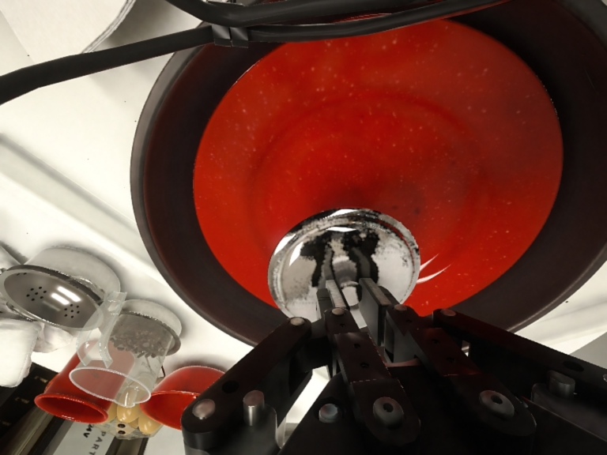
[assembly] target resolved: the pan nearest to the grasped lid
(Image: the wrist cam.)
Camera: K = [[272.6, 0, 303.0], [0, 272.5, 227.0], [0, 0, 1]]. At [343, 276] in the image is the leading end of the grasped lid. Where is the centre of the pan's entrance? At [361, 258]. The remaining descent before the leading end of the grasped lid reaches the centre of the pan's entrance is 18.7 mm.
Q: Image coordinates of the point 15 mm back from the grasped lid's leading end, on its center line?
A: [348, 292]

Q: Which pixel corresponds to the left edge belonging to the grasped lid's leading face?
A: [269, 288]

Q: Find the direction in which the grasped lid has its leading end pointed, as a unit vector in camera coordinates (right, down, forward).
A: [-0.06, -0.47, 0.88]

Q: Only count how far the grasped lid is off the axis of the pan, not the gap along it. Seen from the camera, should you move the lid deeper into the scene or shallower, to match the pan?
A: Deeper

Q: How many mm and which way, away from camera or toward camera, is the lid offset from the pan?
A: 4 mm toward the camera.

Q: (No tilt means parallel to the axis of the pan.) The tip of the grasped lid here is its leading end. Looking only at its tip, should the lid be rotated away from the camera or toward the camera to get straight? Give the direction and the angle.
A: Toward the camera, 8°

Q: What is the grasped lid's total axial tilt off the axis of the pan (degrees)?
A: 12°

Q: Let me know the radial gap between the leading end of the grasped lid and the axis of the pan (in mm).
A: 13 mm
